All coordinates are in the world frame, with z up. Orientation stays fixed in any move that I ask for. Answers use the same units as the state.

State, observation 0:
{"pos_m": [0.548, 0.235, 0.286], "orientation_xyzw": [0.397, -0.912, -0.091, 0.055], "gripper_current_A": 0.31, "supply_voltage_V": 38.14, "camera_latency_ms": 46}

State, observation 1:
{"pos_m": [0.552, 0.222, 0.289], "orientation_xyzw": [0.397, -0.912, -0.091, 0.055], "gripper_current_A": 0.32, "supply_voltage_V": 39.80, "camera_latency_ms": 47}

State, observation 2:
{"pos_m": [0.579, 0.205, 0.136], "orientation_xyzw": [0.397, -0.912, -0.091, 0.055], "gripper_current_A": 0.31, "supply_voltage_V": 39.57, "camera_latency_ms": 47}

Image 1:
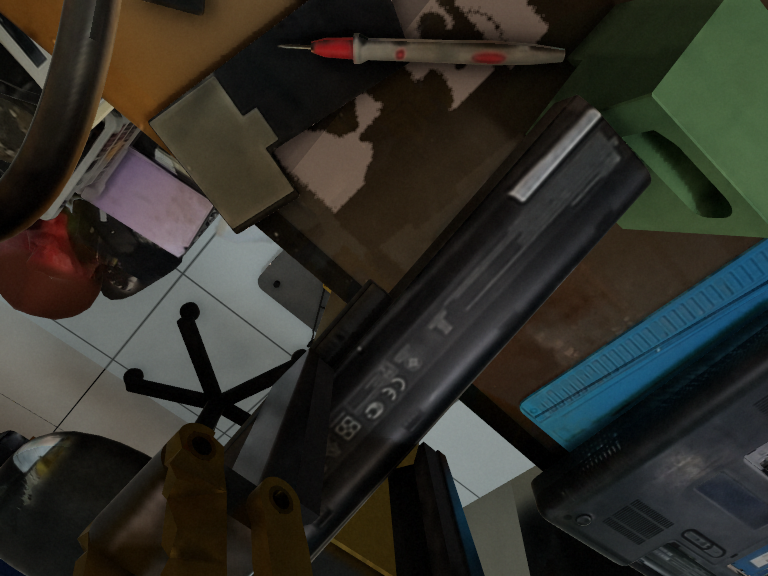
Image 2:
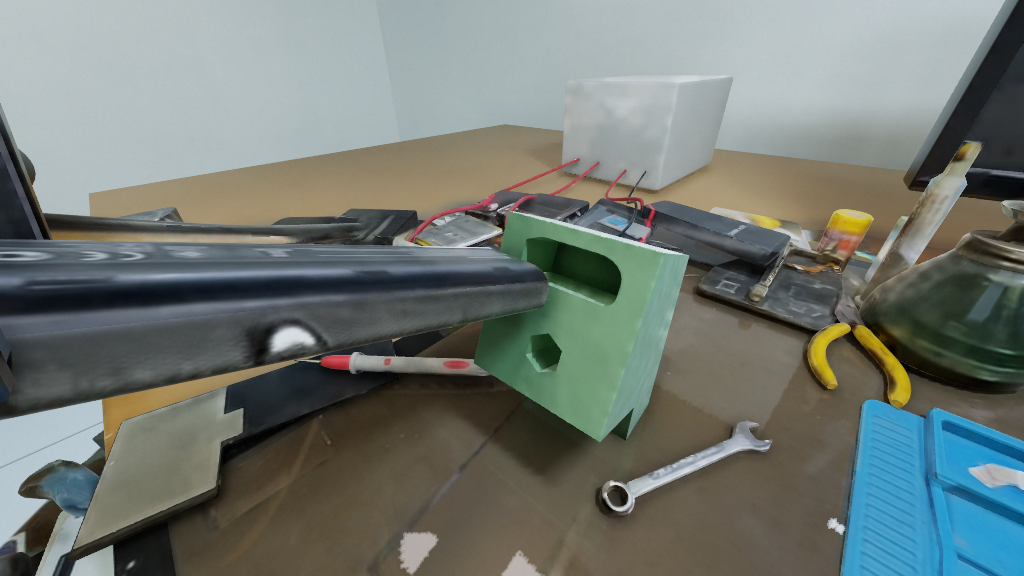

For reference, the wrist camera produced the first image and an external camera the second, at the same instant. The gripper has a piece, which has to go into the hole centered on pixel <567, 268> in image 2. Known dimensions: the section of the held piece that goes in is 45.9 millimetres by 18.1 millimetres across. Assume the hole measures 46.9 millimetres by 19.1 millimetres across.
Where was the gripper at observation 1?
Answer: [0.552, 0.222, 0.289]
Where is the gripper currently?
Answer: [0.579, 0.205, 0.136]
